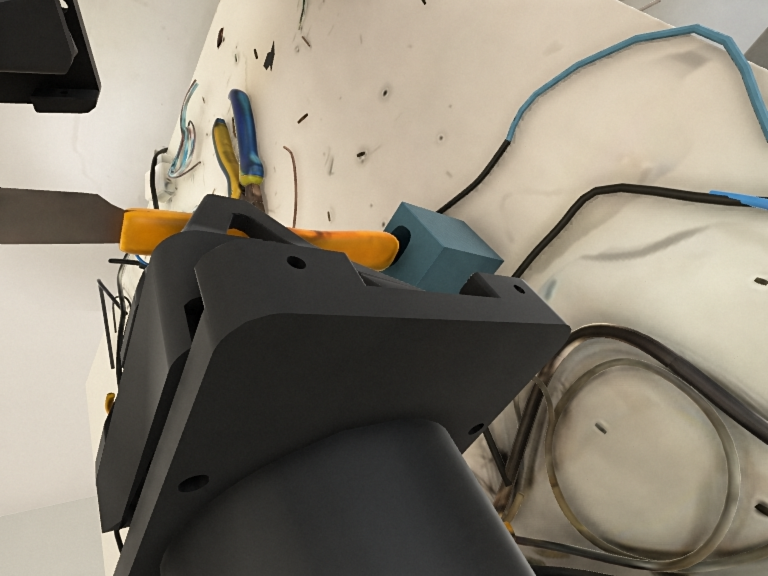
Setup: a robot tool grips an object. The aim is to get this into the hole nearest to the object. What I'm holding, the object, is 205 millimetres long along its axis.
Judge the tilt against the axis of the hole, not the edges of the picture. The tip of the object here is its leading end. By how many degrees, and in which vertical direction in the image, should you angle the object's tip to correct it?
5° down

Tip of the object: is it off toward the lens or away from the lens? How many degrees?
Toward the lens, 2°

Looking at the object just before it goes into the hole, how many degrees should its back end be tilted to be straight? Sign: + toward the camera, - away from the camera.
+2°

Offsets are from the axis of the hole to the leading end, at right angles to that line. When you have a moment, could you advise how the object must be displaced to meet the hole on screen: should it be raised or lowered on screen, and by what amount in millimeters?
Raised, 3 mm

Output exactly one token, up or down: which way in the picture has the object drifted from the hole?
down

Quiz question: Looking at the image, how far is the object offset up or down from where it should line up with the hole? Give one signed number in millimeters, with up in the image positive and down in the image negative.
-3 mm
